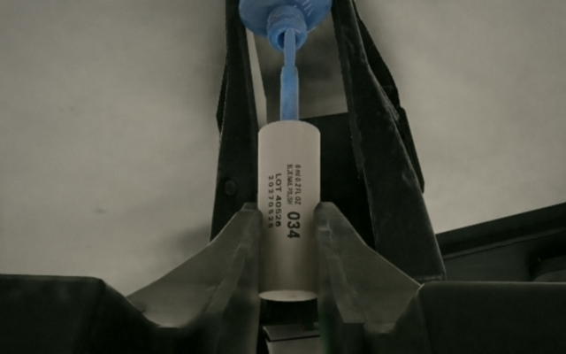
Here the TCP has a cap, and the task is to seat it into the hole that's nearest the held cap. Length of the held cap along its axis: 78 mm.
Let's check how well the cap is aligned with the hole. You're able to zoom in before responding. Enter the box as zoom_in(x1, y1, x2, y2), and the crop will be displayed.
zoom_in(220, 0, 370, 150)
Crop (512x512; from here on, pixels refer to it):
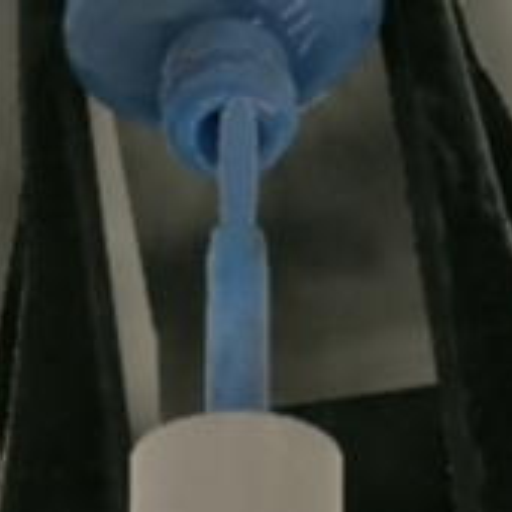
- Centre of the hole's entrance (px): (230, 137)
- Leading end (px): (238, 101)
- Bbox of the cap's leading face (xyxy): [222, 91, 254, 111]
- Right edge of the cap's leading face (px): (254, 100)
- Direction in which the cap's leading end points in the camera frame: [0.01, -0.93, 0.38]
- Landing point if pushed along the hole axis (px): (233, 42)
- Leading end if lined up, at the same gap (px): (235, 197)

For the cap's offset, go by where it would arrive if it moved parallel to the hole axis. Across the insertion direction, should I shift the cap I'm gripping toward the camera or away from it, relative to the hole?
I should shift it away from the camera.

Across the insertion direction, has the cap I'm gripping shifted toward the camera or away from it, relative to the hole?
It has shifted toward the camera.

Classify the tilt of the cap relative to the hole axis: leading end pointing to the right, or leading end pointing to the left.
Right

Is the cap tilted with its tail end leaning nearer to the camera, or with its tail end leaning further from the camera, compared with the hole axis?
Further

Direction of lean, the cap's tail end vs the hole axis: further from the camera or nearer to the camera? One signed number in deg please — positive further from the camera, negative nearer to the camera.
+19

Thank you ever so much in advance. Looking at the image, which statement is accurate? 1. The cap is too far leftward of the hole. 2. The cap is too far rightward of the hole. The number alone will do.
2

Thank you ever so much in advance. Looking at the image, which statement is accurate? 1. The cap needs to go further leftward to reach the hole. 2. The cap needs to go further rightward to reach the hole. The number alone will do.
1
